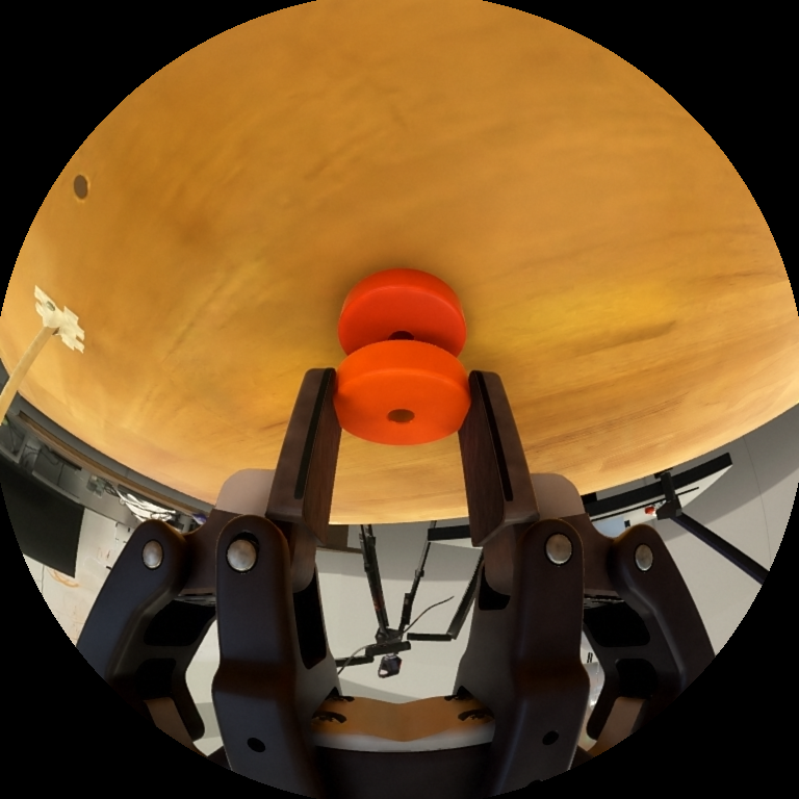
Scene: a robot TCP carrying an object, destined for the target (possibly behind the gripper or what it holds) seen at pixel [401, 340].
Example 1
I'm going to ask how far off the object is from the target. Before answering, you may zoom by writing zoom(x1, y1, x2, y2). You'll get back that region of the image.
zoom(260, 200, 530, 470)
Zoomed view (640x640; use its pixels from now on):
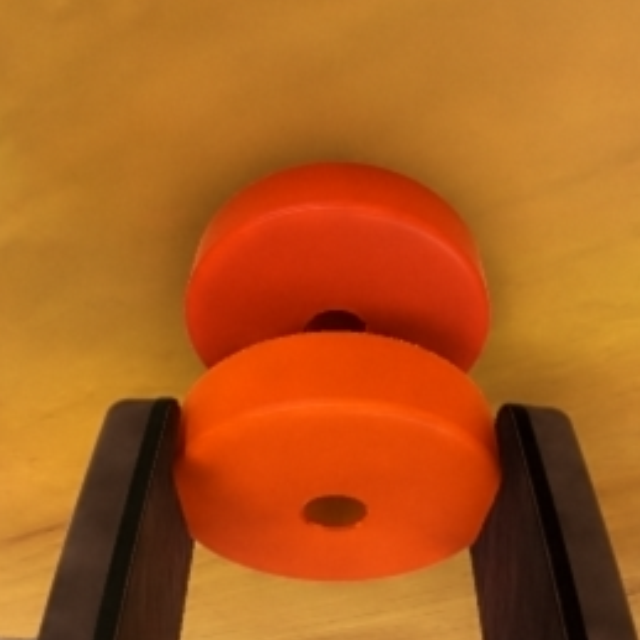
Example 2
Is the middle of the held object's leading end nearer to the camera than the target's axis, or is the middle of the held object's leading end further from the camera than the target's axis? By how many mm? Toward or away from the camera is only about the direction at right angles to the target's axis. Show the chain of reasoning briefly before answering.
Leading end at (335, 442), target at (336, 333)
Gap along the axis ≈ 11.0 mm
Pushed straight on, it lands at (337, 371)
Its miss has a component of 38.2 px further from the camera
Scale that way ≈ 5.67 px/mm
Offset = 38.2 / 5.67 = 6.7 mm
=> further, 6.7 mm
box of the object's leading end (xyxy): [177, 327, 493, 520]
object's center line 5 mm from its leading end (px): (335, 477)
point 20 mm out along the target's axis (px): (331, 474)
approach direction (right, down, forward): [0.03, -0.83, 0.55]
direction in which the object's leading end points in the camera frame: [0.01, -0.83, 0.56]
